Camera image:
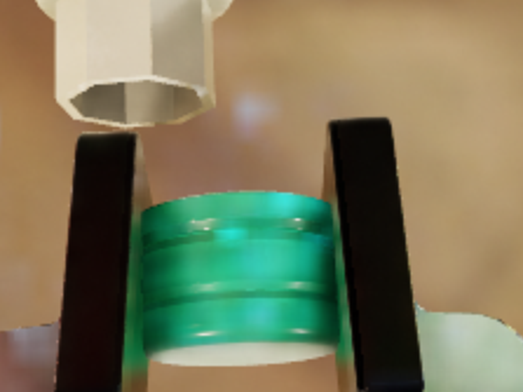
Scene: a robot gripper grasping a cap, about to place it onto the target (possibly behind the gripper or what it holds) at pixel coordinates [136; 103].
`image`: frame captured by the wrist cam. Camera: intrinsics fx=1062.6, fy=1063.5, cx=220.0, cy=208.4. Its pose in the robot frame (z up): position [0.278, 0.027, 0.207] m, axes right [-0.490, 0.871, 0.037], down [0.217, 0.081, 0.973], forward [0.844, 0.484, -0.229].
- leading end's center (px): [236, 218]
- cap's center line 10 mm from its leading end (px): [240, 299]
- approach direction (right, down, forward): [-0.04, -0.97, 0.23]
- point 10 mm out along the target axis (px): [137, 179]
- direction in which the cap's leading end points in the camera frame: [-0.04, -0.97, 0.26]
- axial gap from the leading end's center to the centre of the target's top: 16 mm
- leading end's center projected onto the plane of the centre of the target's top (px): [231, 95]
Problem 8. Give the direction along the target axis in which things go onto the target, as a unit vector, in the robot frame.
[0.00, 0.00, -1.00]
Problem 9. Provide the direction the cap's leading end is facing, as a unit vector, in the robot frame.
[0.02, 0.01, -1.00]
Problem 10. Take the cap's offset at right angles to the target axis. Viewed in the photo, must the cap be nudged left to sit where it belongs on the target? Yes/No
Yes
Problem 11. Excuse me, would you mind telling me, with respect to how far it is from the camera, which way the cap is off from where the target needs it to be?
Too near the camera
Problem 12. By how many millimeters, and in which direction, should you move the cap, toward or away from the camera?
2 mm away from the camera
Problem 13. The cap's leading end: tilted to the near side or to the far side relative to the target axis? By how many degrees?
2 degrees to the far side
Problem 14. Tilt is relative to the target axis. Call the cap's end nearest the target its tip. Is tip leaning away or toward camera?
away
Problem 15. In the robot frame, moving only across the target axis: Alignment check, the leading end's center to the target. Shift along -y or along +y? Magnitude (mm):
10 mm -y
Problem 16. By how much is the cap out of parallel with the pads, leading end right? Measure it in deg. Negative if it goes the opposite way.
0
